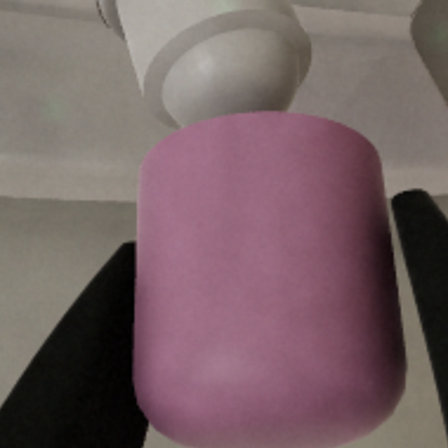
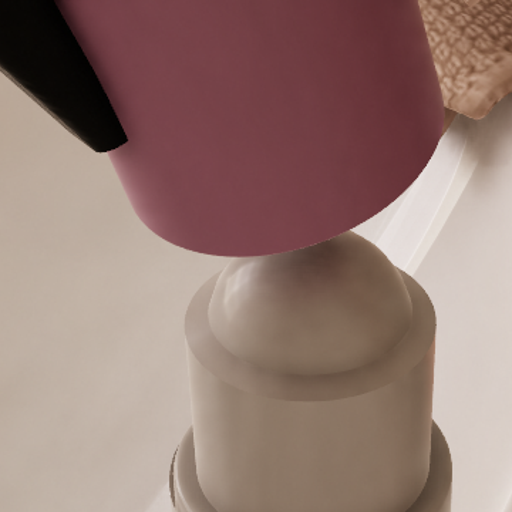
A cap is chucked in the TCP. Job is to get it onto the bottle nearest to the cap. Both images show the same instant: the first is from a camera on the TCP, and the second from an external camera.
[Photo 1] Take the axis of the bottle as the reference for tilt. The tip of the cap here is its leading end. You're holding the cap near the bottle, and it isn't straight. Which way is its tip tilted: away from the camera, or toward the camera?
toward
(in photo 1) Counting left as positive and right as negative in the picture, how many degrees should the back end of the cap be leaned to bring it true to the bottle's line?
-16°
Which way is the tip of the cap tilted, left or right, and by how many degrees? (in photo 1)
Right, 16 degrees
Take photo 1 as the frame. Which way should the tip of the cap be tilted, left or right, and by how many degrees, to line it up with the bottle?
Left, 16 degrees
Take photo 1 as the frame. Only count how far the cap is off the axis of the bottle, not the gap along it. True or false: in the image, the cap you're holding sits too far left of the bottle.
True
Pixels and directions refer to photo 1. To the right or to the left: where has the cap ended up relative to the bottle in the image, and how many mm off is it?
To the left, 1.6 mm
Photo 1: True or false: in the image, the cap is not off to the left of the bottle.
False
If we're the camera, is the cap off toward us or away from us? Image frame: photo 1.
toward us
